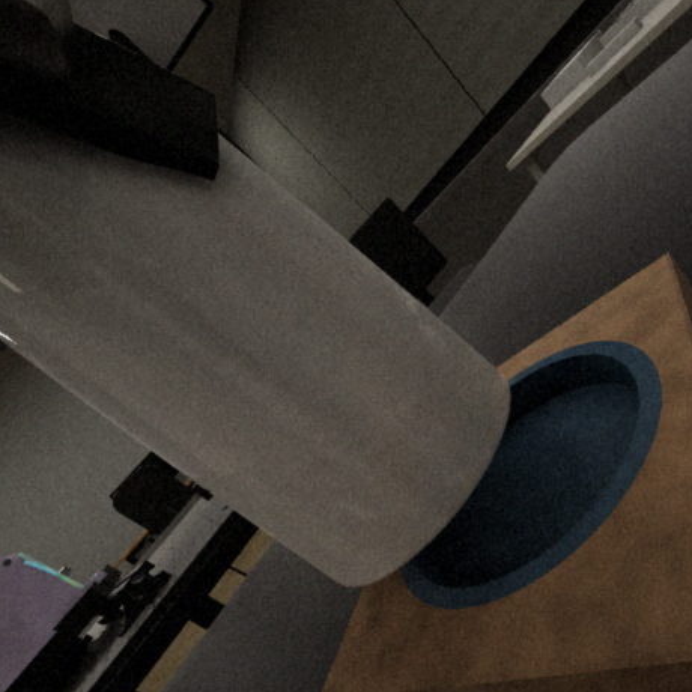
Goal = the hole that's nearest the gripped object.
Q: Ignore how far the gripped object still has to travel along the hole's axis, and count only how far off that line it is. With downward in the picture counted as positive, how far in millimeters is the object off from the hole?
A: +22.0 mm
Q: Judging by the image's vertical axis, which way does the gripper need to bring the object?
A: Up
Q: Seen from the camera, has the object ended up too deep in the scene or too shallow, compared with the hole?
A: Too deep
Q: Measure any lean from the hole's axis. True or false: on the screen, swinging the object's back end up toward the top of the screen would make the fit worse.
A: False
